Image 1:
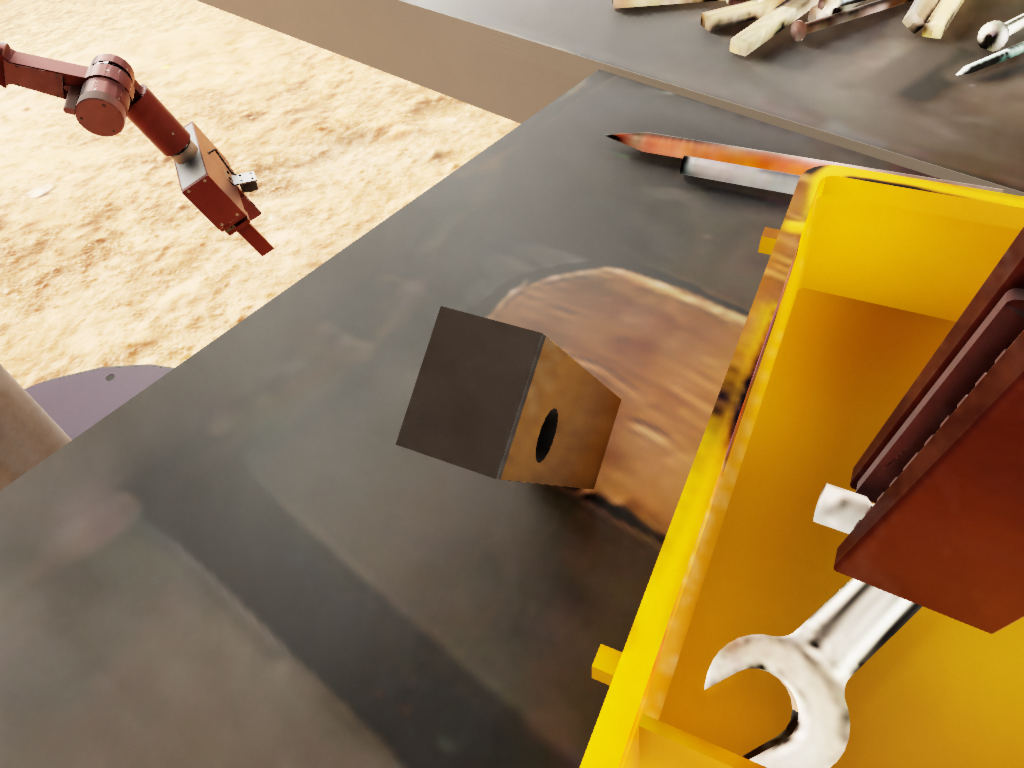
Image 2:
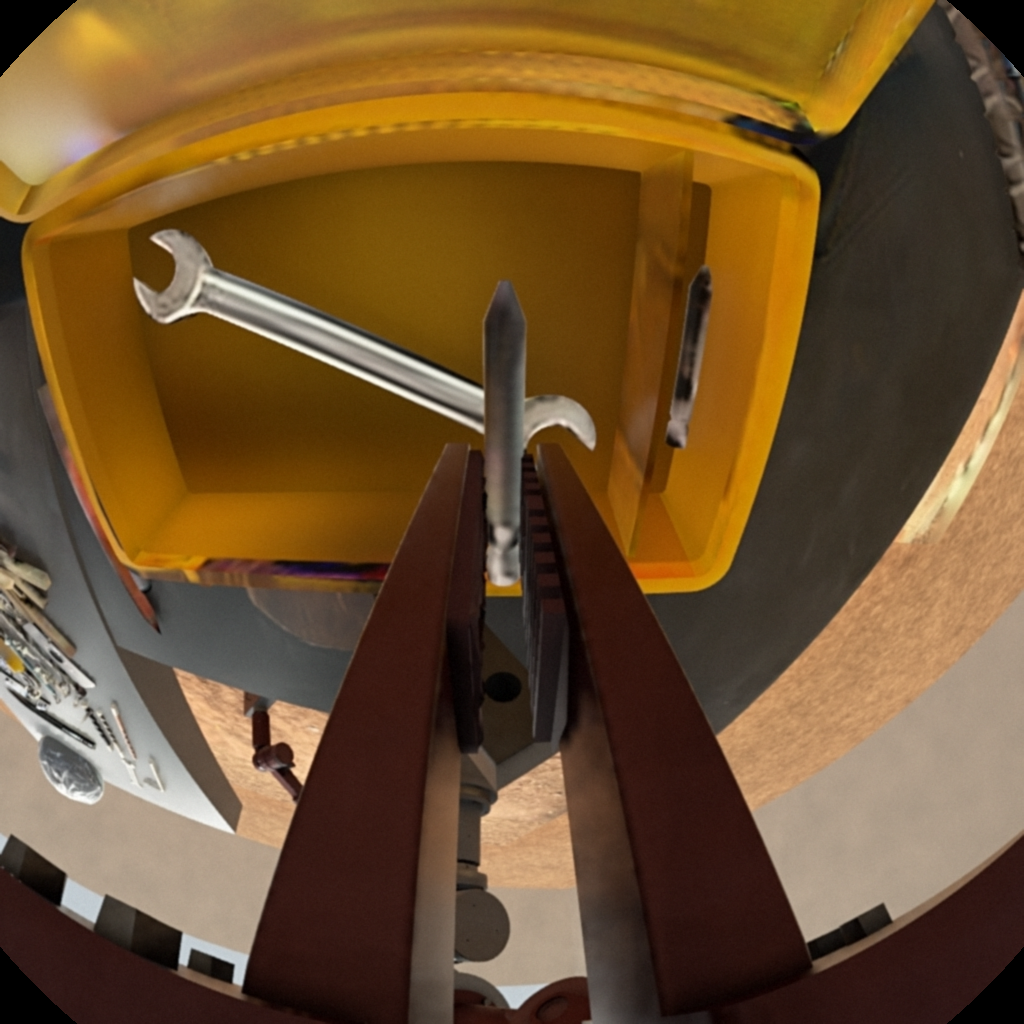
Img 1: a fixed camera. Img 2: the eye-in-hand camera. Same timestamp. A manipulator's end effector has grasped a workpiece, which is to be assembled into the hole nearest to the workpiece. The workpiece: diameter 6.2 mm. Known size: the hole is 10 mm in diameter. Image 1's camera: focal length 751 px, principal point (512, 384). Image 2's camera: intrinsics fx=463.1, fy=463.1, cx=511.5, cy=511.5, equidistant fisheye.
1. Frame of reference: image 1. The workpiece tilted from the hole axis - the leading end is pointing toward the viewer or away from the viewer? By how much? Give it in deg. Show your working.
If it were straight, the workpiece would be seen about 94° from end-on
It's seen about 97° from end-on
Its back end leans 97 - 94 = 3° away from the viewer, so its leading end points toward the viewer
So: 3 degrees toward
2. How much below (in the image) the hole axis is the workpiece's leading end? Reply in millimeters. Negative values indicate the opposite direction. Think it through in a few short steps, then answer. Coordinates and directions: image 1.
Leading end at (818, 501), hole at (547, 435)
Gap along the axis ≈ 45.0 mm
Pushed straight in, it lands at (545, 418)
Its miss has a component of 16.3 px toward the top of the picture
Scale that way ≈ 5.74 px/mm
Offset = 16.3 / 5.74 = 2.8 mm
So: -2.8
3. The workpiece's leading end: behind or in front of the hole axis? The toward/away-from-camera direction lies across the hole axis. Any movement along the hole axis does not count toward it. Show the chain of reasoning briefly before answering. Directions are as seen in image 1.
Image 1: leading end at (818, 501), hole at (547, 435)
Image 2: leading end at (503, 576), hole at (503, 686)
Let g be the gap along the axis, d the offset away from image 1's camera, and s the offset downward in image 1
s ≈ -2.8 mm
In image 1 it looks 42.3 mm out along the axis: 0.96 g + 0.27 d = 42.3
In image 2 it looks 0.1 mm across the axis (right is positive): -0.59 d + 0.81 s = 0.1
Solving: g = 45.2 mm, d = -4.0 mm
So: In front
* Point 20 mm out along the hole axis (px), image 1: (656, 470)
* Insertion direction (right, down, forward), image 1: [-0.91, -0.27, 0.33]
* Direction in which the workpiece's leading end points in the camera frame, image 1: [-0.91, -0.31, 0.28]
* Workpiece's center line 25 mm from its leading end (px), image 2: (504, 456)
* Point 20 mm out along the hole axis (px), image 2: (503, 640)
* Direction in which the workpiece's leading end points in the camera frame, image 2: [-0.01, 0.85, 0.52]
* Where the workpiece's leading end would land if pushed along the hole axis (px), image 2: (503, 702)
